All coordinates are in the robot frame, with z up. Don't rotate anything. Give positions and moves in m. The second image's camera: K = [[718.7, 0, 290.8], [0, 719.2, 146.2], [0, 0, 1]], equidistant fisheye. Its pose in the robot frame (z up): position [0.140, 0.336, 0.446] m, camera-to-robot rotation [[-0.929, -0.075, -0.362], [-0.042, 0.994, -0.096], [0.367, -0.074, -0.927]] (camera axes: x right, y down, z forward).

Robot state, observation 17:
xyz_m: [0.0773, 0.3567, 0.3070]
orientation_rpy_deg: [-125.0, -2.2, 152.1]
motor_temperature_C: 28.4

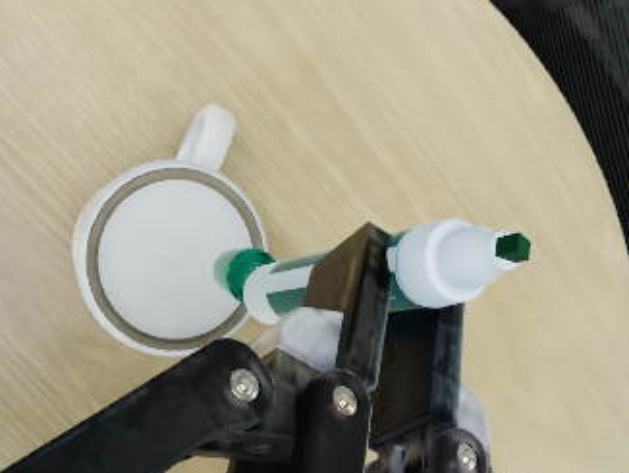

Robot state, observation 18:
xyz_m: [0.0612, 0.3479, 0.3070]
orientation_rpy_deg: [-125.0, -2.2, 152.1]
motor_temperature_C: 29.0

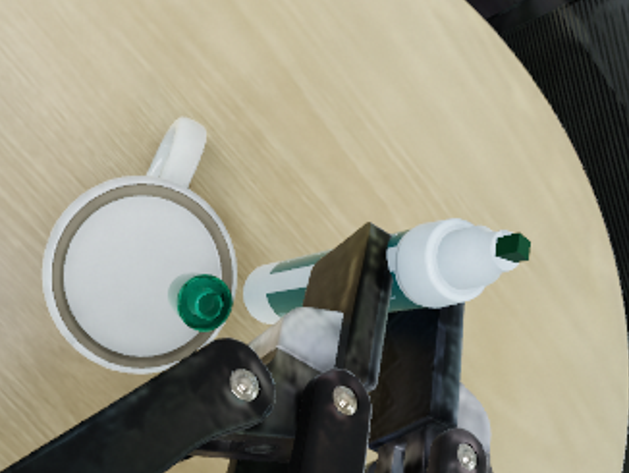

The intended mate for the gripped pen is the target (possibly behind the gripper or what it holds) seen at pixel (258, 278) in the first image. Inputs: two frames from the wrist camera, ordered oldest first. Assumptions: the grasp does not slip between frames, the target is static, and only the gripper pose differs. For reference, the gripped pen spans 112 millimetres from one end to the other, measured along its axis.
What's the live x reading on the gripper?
0.0612

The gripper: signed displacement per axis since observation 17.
[-0.0161, -0.0088, 0.0000]
